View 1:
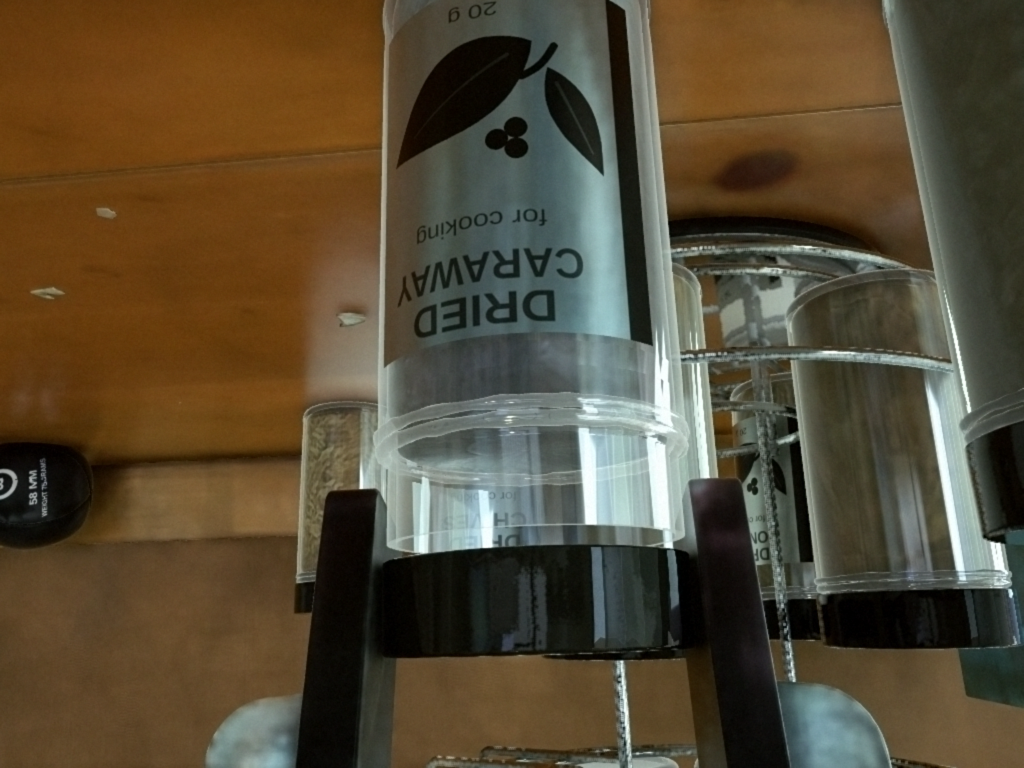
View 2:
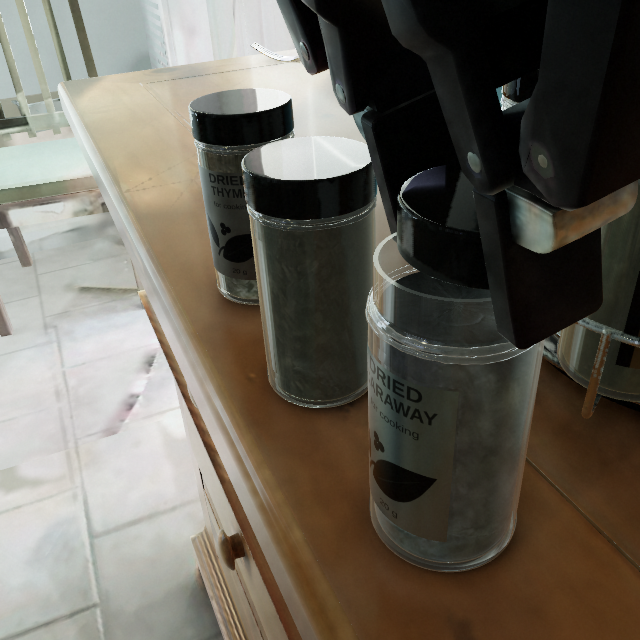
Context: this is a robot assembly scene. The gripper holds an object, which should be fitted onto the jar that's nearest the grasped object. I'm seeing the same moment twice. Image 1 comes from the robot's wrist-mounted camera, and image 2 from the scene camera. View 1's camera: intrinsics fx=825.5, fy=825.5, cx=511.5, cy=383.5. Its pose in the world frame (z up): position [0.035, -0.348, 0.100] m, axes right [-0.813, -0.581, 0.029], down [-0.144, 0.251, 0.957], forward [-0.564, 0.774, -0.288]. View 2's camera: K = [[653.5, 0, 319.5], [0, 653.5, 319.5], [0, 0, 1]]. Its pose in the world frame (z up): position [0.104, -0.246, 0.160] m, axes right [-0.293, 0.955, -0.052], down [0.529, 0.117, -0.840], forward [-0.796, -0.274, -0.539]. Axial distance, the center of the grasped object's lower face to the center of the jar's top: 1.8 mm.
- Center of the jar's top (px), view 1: [535, 542]
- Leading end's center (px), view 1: [535, 561]
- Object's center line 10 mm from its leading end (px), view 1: [538, 633]
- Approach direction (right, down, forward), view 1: [-0.03, -0.96, 0.29]
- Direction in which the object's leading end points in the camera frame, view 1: [-0.03, -0.95, 0.30]
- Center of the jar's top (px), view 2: [459, 257]
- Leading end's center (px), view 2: [492, 243]
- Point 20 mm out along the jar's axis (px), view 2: [465, 174]
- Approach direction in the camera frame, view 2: [0.05, 0.84, 0.54]
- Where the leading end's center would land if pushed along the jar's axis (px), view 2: [491, 250]
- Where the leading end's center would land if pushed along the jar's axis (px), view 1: [535, 548]
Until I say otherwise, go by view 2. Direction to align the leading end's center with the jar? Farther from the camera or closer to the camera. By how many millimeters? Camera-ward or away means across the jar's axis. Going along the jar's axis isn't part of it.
5 mm closer
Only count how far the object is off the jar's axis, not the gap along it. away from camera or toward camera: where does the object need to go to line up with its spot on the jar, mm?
toward camera, 5 mm
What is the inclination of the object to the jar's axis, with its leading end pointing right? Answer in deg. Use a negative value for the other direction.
0.4
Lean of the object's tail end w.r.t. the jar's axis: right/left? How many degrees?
0.4 deg left
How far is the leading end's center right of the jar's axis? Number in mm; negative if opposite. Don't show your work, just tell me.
7
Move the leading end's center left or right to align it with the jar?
Left
